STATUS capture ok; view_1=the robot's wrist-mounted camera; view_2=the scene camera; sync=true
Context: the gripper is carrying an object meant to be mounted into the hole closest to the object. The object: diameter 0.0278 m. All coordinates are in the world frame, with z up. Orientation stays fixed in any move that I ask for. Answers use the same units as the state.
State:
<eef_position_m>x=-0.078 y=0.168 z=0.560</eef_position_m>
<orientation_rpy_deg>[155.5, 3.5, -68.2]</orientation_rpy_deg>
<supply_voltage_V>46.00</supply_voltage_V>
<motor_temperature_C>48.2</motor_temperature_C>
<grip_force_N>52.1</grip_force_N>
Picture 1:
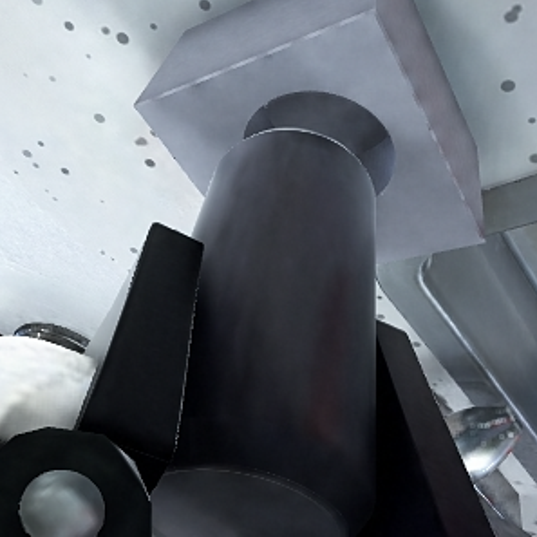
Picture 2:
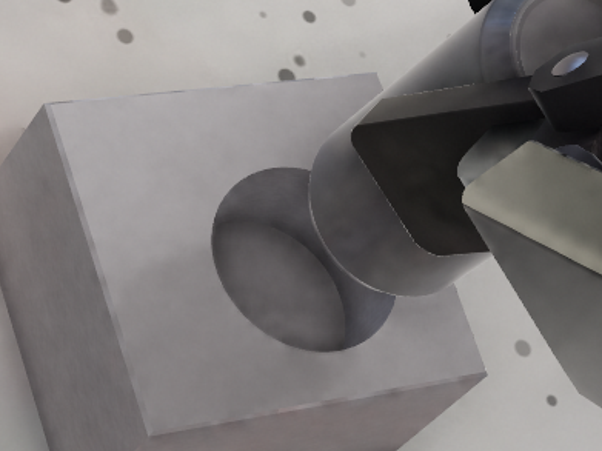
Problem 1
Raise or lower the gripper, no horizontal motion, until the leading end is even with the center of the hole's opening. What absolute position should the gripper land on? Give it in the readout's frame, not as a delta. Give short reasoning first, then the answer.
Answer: Now at x=-0.078 y=0.168 z=0.560
Move by x=0.000 y=0.000 z=-0.014
x: -0.078 + 0.000 = -0.078
y: 0.168 + 0.000 = 0.168
z: 0.560 - 0.014 = 0.546
Final answer: x=-0.078 y=0.168 z=0.546
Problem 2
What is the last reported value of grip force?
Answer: 52.1 N
